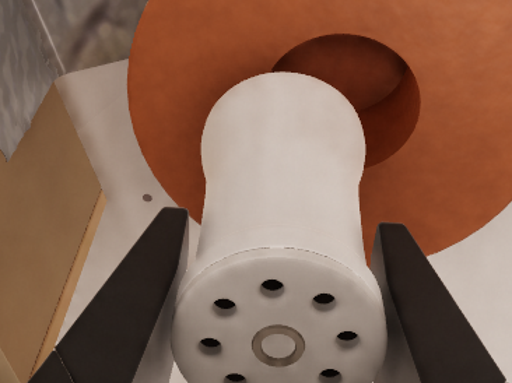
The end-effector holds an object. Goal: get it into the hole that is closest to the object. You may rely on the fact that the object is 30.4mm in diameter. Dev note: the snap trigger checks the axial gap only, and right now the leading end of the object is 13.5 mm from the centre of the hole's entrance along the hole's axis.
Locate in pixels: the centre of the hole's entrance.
(340, 105)
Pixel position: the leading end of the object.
(283, 141)
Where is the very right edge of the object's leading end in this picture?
(363, 142)
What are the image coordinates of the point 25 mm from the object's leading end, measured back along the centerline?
(281, 216)
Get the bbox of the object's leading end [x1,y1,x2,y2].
[203, 69, 362, 207]
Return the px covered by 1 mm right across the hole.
5.0
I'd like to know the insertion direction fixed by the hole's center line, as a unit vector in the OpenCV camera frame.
[0.06, -0.50, 0.86]
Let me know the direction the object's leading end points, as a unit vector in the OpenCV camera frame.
[0.03, -0.47, 0.88]
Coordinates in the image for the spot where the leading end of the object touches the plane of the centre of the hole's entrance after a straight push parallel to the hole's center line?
(286, 106)
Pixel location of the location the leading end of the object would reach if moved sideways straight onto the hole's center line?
(341, 141)
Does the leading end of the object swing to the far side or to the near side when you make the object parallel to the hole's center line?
Near side
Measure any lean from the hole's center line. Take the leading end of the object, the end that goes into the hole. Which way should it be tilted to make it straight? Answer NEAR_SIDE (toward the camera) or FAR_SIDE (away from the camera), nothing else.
NEAR_SIDE
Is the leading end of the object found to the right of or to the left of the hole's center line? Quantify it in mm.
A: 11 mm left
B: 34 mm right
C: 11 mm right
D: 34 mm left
A
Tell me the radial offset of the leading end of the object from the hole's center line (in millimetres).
11
